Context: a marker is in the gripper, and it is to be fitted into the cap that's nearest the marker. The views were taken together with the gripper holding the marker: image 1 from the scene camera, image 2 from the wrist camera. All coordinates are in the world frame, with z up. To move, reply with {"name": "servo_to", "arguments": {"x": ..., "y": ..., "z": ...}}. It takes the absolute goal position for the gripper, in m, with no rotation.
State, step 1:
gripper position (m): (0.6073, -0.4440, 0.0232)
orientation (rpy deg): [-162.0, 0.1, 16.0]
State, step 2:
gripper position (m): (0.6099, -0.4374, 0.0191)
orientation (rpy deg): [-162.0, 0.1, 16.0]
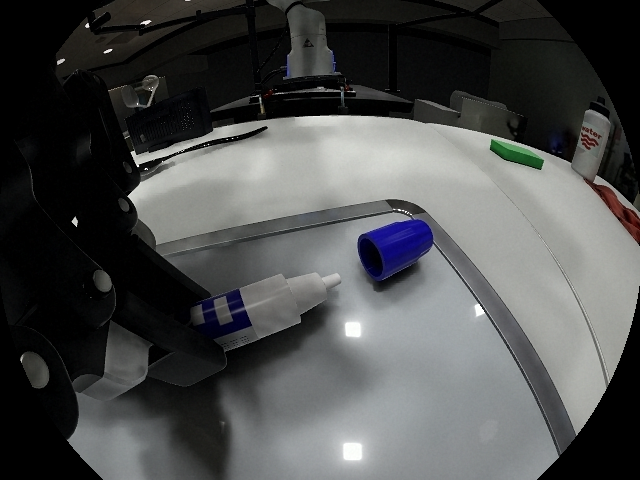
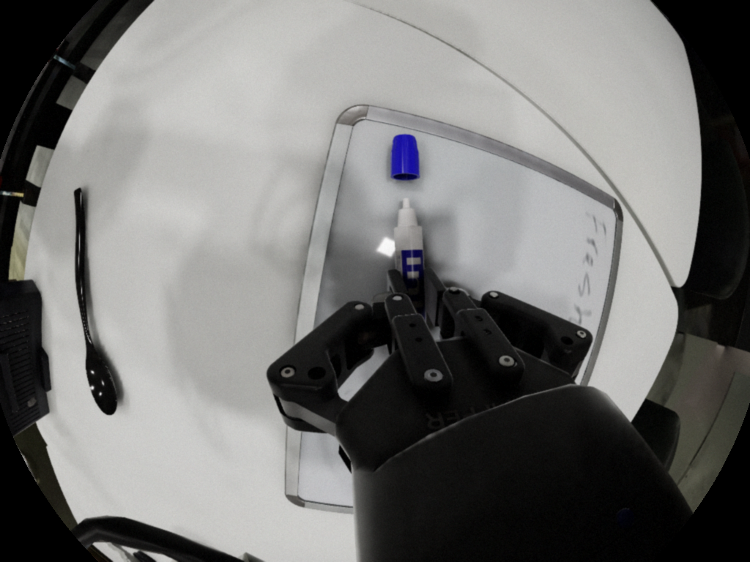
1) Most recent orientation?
[-162.0, 0.1, 16.0]

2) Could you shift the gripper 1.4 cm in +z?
{"name": "servo_to", "arguments": {"x": 0.6099, "y": -0.4374, "z": 0.0331}}

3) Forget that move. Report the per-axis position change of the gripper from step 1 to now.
(0.0026, 0.0066, -0.0041)
